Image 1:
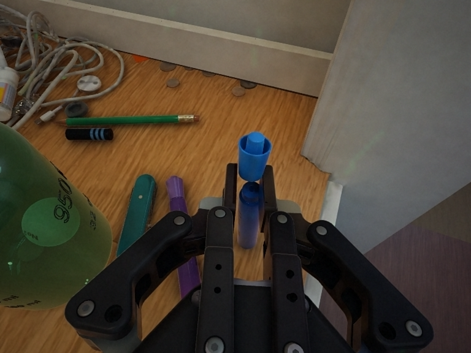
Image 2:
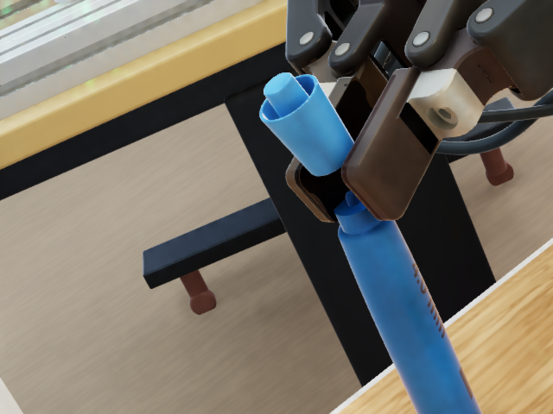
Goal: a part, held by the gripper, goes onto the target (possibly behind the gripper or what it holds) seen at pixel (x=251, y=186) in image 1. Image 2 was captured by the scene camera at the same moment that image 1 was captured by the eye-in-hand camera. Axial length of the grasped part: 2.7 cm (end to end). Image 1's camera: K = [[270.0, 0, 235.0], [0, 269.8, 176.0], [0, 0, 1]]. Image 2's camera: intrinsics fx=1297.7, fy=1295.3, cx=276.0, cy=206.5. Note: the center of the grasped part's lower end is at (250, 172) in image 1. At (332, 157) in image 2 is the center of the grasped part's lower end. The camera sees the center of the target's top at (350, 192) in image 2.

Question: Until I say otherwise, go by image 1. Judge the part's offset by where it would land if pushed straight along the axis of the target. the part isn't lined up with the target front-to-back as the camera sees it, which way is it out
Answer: back, away from the camera
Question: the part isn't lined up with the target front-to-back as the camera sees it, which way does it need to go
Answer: forward, toward the camera
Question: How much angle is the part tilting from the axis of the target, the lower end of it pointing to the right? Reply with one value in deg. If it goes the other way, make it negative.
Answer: -3
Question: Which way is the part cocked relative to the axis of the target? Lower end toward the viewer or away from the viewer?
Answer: Toward
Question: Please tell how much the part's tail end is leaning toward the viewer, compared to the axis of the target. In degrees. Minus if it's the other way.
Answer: -11
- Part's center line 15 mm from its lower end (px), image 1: (253, 154)
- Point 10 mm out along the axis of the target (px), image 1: (252, 178)
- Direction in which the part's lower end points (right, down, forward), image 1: [-0.07, 0.67, 0.73]
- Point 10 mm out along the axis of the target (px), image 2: (336, 162)
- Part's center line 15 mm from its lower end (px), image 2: (302, 117)
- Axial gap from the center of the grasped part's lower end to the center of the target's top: 13.0 mm
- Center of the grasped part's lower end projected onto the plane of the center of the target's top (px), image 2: (350, 196)
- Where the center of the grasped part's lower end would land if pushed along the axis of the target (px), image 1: (249, 184)
